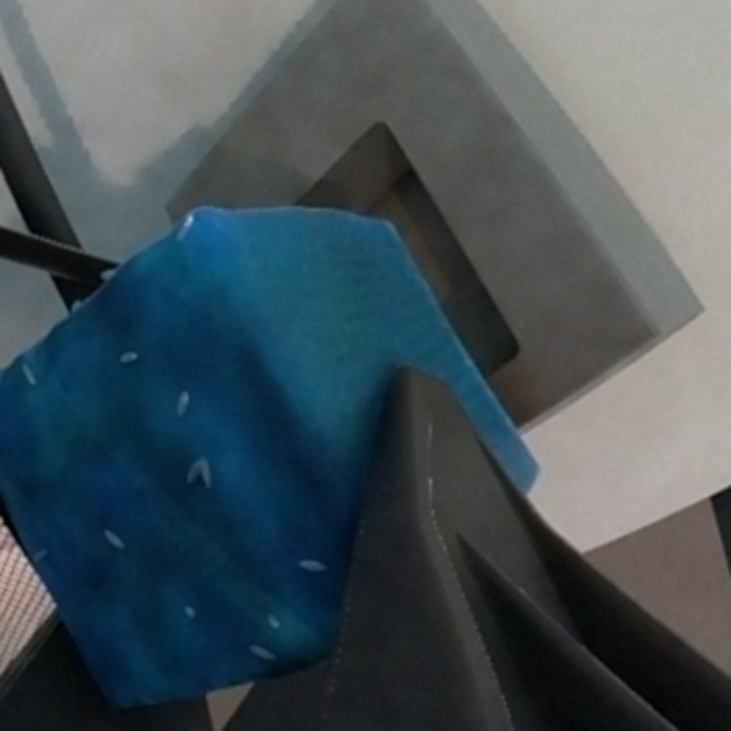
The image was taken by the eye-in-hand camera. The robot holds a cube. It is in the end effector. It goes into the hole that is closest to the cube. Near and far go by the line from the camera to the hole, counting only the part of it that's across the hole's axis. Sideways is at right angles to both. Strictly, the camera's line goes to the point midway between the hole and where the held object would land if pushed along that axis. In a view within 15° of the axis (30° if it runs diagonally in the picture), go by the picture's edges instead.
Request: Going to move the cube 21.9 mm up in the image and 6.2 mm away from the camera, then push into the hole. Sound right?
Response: Not yet. Swing the cube's back end 3° up in the image and 14° away from the camera, pivoting on its leading end. Twist it 3° counterclockwise, as seen from its back end. Then make that move, and guide it straight in.
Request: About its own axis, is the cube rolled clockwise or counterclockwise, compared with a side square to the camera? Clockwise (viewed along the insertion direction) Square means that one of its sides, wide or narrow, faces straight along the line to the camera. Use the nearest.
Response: counterclockwise
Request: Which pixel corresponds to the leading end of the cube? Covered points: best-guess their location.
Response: [339, 416]
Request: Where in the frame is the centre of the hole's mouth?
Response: [351, 308]
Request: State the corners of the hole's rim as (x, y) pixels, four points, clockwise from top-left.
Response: [381, 115], [527, 350], [324, 481], [225, 273]
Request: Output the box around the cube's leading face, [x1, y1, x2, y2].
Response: [175, 209, 547, 588]
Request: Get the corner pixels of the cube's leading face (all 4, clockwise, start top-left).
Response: [175, 357], [386, 209], [547, 474], [298, 588]
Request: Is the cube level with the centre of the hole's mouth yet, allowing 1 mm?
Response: no
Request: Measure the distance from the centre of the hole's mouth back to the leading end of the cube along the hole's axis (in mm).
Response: 17.5 mm
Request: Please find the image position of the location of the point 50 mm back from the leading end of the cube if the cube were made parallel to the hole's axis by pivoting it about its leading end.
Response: [124, 465]
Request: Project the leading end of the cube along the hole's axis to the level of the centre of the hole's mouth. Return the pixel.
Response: [393, 401]
